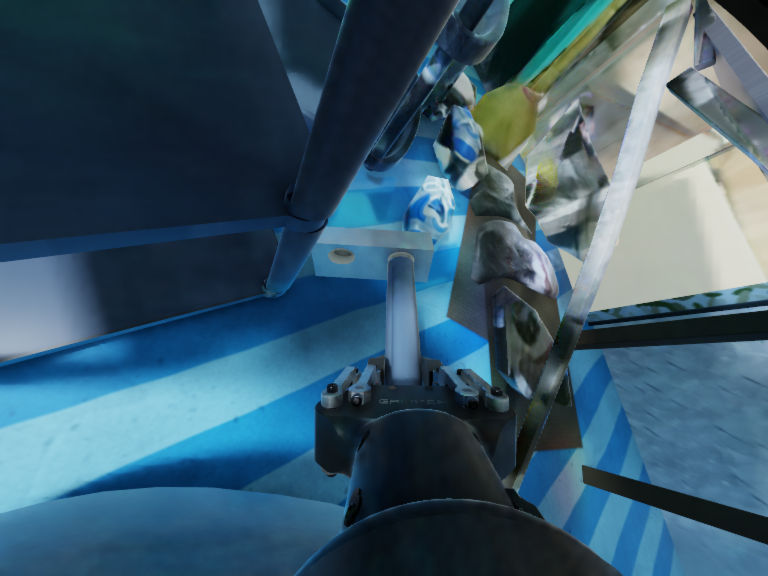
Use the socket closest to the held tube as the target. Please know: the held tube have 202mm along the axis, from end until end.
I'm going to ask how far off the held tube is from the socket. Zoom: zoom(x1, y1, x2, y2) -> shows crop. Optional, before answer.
zoom(350, 220, 460, 330)
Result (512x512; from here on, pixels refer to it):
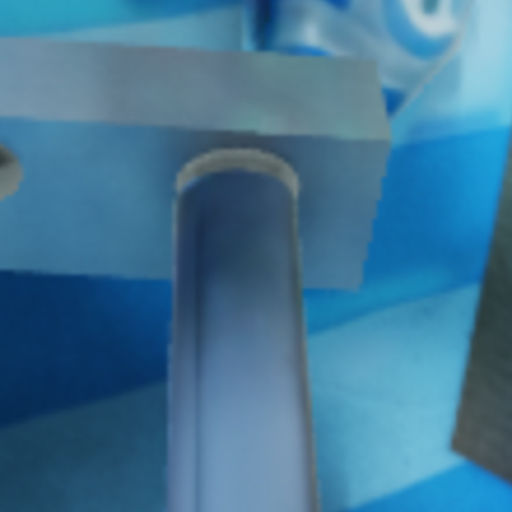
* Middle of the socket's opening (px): (237, 186)
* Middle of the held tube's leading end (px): (235, 202)
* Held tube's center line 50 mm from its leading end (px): (238, 335)
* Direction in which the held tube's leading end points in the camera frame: [0.03, -0.72, 0.70]
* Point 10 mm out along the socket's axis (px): (237, 207)
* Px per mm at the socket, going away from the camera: 2.9
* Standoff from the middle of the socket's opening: 8.2 mm
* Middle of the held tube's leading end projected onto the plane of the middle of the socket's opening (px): (234, 185)
